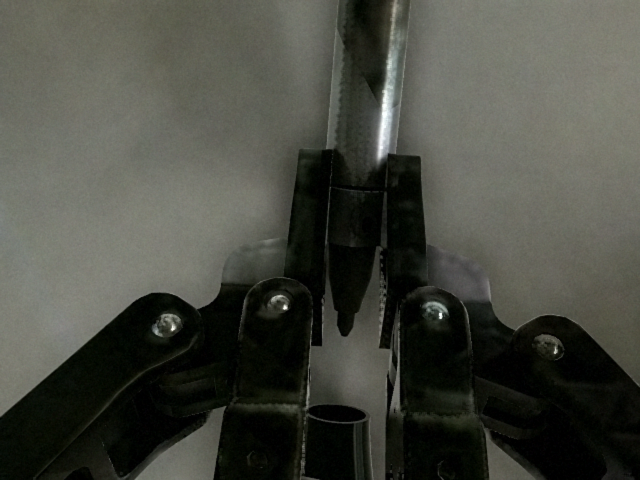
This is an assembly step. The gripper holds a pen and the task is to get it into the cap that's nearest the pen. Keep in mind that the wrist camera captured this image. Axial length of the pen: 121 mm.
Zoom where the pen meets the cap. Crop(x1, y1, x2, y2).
crop(160, 180, 460, 480)
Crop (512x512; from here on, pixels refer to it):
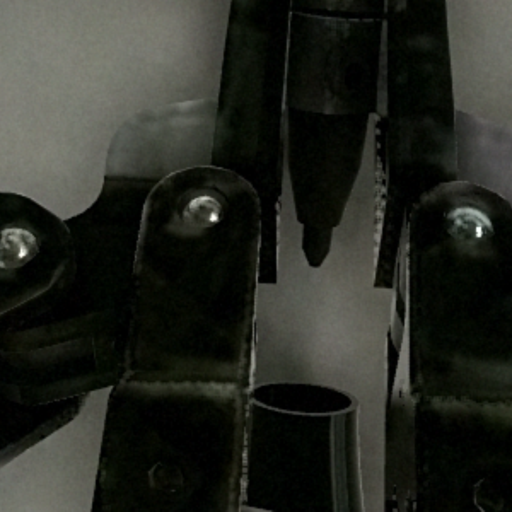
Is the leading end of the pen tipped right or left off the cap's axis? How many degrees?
left, 0.3°
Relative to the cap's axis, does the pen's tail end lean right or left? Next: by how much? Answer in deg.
right, 0.3°
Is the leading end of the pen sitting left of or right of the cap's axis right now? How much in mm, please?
0 mm
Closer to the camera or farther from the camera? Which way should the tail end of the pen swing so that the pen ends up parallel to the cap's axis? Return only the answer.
farther
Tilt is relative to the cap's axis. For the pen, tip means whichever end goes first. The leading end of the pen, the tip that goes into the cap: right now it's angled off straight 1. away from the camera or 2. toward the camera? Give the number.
1
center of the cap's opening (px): [301, 397]
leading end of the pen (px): [314, 267]
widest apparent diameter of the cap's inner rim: 100 px
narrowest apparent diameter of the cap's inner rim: 28 px
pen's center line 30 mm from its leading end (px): [333, 54]
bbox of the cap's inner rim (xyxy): [251, 383, 351, 413]
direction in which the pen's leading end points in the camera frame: [-0.08, 0.97, 0.23]
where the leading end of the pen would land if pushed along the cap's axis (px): [304, 392]
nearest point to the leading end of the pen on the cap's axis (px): [312, 270]
